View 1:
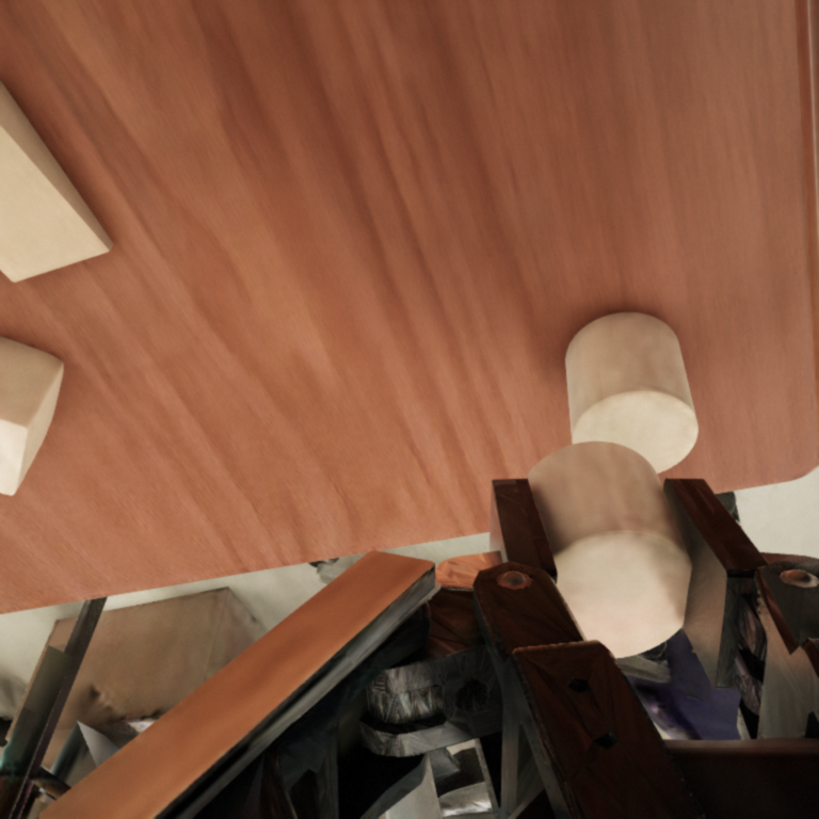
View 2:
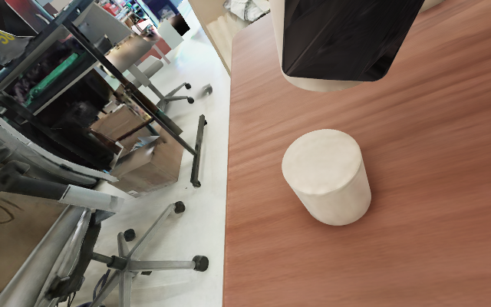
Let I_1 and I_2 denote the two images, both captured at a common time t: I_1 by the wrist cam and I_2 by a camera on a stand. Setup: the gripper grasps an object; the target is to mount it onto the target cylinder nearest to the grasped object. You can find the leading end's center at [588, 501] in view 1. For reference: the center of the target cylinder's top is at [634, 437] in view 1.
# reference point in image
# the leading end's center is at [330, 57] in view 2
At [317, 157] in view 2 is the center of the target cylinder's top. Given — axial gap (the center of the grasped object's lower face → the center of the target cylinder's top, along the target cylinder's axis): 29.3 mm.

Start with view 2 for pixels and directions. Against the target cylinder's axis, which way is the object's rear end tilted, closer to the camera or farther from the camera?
Closer
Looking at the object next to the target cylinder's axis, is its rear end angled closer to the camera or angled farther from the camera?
Closer
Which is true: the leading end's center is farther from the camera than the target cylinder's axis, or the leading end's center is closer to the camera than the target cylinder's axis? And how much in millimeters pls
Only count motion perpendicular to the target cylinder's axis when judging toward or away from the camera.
Farther, 11.1 mm
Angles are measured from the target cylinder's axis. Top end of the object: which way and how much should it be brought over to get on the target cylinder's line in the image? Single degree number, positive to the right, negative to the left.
-12°
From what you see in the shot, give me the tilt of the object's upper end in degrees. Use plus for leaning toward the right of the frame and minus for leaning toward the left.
12°
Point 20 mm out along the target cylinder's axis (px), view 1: [645, 502]
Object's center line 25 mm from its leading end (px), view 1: [612, 582]
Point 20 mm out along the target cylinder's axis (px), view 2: [300, 121]
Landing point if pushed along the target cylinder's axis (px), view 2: [347, 124]
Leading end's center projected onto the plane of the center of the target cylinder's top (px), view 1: [577, 403]
